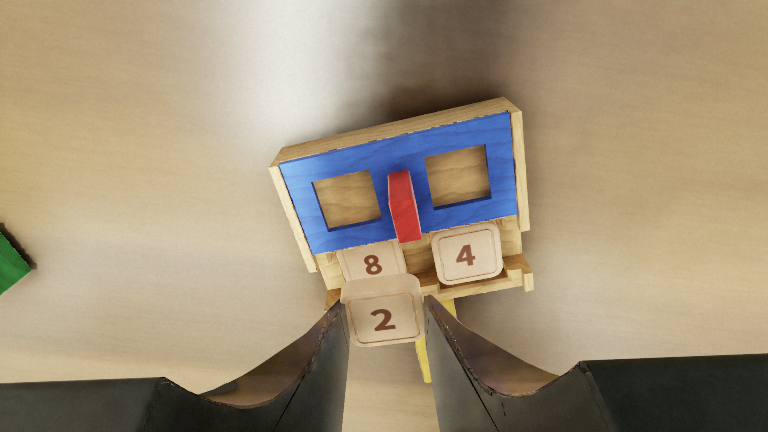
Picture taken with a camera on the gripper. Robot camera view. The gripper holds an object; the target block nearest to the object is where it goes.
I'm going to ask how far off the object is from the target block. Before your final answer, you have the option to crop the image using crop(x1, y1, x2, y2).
crop(300, 150, 510, 360)
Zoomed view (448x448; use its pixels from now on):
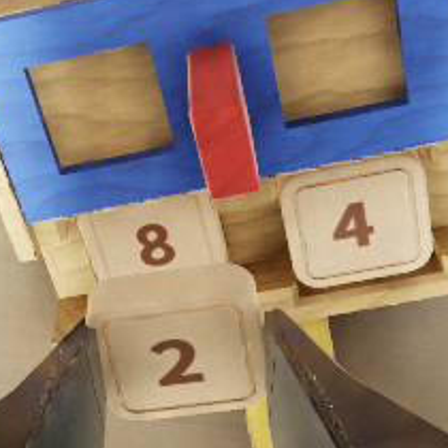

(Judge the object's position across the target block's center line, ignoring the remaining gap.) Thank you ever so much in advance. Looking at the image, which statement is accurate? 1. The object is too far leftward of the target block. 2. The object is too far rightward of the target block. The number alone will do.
2

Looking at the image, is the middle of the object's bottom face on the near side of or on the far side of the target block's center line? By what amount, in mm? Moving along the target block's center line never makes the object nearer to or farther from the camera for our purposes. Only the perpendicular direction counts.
near side, 5.4 mm

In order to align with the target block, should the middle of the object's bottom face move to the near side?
no

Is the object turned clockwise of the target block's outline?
Yes.

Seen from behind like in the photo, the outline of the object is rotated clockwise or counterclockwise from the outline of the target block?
clockwise

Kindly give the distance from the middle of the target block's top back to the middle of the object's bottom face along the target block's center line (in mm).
32.2 mm

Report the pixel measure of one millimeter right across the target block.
4.8

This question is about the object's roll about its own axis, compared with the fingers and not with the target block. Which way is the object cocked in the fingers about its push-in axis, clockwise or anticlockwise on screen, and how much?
anticlockwise, 7°

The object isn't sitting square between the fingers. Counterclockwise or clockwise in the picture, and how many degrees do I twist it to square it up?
Clockwise, 7°

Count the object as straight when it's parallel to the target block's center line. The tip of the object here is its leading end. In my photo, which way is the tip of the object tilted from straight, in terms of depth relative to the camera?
Toward the camera

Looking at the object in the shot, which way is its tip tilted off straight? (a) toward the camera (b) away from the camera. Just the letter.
a

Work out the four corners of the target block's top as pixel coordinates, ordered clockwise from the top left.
(68, 201), (205, 173), (234, 284), (106, 309)

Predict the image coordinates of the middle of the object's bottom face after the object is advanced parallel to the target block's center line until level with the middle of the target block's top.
(178, 223)

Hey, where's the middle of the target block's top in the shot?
(153, 244)

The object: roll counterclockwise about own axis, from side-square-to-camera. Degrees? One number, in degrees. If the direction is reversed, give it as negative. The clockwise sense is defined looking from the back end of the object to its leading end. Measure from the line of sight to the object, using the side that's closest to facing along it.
8

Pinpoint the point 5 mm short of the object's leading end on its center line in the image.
(179, 350)

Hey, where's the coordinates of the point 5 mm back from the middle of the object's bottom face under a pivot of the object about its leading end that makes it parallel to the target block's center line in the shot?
(179, 348)

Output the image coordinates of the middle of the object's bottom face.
(179, 328)

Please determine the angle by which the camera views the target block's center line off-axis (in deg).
35 degrees
